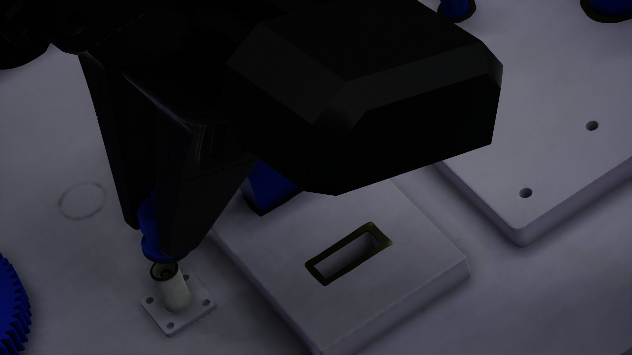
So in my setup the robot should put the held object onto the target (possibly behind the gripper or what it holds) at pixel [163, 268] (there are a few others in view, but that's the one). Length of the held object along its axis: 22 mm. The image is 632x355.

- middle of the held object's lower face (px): (167, 247)
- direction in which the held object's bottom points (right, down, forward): [0.09, 0.76, 0.65]
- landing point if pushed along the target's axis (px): (172, 259)
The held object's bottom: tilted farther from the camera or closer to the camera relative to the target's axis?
closer
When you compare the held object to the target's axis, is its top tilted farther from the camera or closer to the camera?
farther
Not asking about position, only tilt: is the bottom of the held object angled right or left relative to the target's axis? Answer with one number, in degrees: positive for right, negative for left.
-9
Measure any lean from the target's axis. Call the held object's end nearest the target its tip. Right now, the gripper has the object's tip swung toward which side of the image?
Left
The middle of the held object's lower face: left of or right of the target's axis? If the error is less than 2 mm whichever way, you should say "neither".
right
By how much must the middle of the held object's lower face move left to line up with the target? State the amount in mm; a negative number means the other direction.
+3.3
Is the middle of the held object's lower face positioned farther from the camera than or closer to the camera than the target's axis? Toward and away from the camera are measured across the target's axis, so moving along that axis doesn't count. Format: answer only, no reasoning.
farther
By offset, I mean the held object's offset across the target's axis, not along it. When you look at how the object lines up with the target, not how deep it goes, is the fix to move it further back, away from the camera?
No
